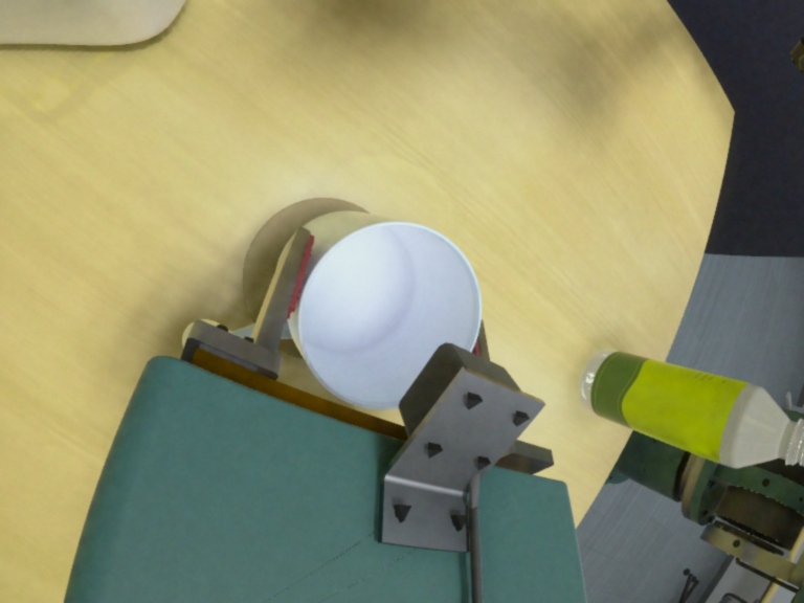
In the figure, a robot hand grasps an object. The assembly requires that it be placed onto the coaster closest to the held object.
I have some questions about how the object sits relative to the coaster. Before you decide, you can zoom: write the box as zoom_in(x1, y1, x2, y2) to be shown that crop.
zoom_in(190, 120, 570, 500)
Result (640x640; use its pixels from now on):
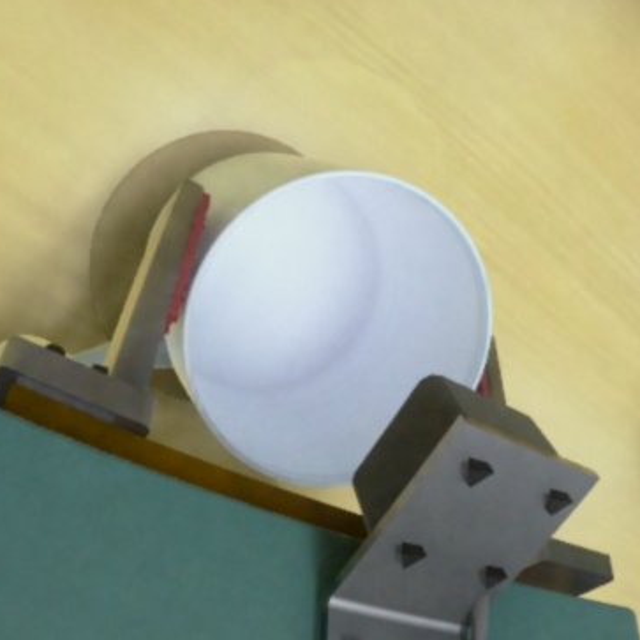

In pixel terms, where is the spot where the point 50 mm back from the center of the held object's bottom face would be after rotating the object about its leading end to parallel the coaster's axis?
(308, 284)

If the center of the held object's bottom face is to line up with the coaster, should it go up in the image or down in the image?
up

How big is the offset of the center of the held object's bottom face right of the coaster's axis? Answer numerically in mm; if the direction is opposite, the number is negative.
11.2

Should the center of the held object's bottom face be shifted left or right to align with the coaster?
left

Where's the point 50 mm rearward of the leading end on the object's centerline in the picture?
(301, 302)

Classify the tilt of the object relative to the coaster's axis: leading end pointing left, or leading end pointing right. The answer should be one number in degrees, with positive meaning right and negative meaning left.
2.5

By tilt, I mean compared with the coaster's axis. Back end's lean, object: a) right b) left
b

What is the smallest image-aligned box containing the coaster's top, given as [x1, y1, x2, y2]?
[90, 130, 358, 406]

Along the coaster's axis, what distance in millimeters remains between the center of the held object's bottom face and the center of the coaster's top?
Unclear when looking along the axis: probably 0 to 24 mm. A side view would help.

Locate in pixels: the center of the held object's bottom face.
(264, 274)

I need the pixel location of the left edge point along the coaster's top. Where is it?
(88, 273)

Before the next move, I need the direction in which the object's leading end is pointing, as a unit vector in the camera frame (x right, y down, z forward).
[-0.34, -0.20, 0.92]

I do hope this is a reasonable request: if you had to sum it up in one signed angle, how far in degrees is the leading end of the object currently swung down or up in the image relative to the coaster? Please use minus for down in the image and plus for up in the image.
+5.8°

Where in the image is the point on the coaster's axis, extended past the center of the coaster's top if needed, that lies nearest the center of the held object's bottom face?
(233, 270)

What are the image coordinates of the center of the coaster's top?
(229, 269)

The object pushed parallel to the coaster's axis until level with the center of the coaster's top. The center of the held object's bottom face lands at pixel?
(259, 273)
